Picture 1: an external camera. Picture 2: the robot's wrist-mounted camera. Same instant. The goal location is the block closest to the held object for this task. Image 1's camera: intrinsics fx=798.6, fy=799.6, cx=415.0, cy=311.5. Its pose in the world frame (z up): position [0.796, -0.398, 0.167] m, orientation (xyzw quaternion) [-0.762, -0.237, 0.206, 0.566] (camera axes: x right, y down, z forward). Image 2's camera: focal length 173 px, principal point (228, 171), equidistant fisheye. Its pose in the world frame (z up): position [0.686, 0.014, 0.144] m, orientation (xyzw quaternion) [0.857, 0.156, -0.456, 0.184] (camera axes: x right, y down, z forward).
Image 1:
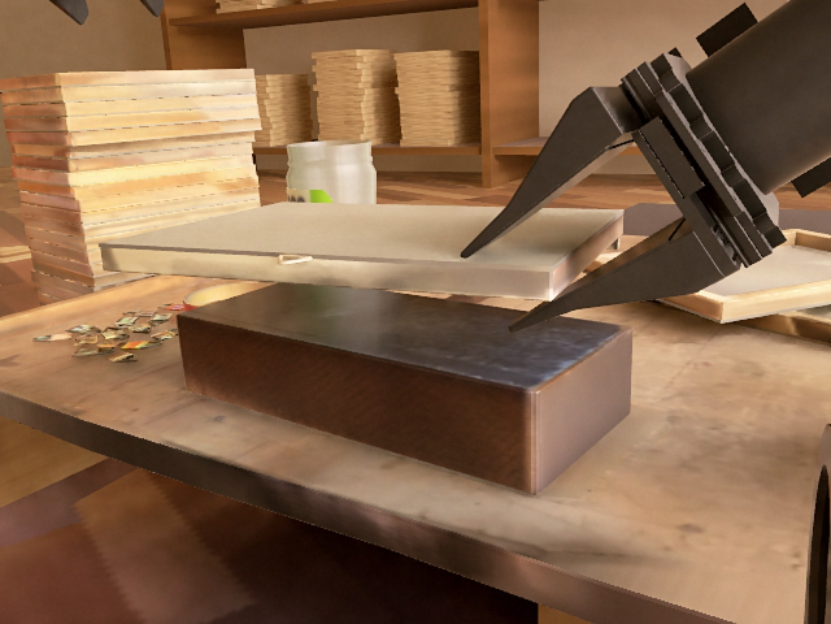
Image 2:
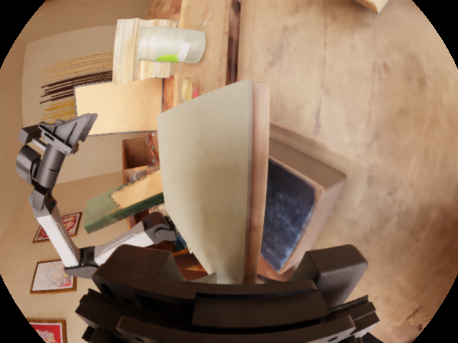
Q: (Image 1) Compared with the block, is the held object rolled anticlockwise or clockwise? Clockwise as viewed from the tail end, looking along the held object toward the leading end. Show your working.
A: Across its leading end, its midline runs from (206, 242) to (594, 261)
Matched to the block, that would run from (237, 235) to (576, 272)
So it's rolled about 13° anticlockwise
Final answer: anticlockwise

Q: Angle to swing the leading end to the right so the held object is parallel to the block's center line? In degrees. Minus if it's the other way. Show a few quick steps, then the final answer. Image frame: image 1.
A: Leading end at (380, 251)
10 mm back along its center line: (379, 232)
If it were straight, that would be at (379, 232)
The difference has a component of 0.3 px to the right
At about 1.95 px/mm, that's 0.3 / 1.95 = 0.2 mm
Its tail end leans asin(0.2 / 10) = 1° that way, so its leading end points to the left
Final answer: 1

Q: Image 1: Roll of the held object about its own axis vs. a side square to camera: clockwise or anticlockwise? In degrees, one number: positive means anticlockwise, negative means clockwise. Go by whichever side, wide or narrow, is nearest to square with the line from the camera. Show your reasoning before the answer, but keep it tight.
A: Across its leading end, its midline runs from (206, 242) to (594, 261)
Square to the camera, that would run from (165, 259) to (591, 243)
So it's rolled about 26° clockwise
Final answer: -26

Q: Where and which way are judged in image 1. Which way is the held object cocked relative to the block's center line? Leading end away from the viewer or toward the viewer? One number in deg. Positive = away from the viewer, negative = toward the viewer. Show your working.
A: If it were straight, the held object would be seen about 79° from end-on
It's seen about 80° from end-on
Its tail end leans 80 - 79 = 1° away from the viewer, so its leading end points toward the viewer
Final answer: -1
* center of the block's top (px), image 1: (386, 320)
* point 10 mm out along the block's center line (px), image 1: (385, 301)
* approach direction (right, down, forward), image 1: [0.04, 0.96, 0.27]
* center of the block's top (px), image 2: (221, 175)
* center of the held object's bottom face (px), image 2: (191, 182)
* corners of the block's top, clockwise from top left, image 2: (187, 115), (325, 189), (279, 276), (187, 170)
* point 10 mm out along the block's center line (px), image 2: (214, 177)
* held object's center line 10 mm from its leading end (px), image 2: (182, 184)
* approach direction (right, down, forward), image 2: [0.84, -0.17, 0.52]
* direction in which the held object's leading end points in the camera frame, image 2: [0.84, -0.15, 0.53]
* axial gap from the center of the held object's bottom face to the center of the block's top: 37.4 mm
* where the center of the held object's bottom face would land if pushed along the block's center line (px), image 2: (221, 176)
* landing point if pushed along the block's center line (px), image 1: (384, 320)

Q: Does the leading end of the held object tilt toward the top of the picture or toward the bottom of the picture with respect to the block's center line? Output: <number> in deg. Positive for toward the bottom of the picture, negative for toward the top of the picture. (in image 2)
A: 1
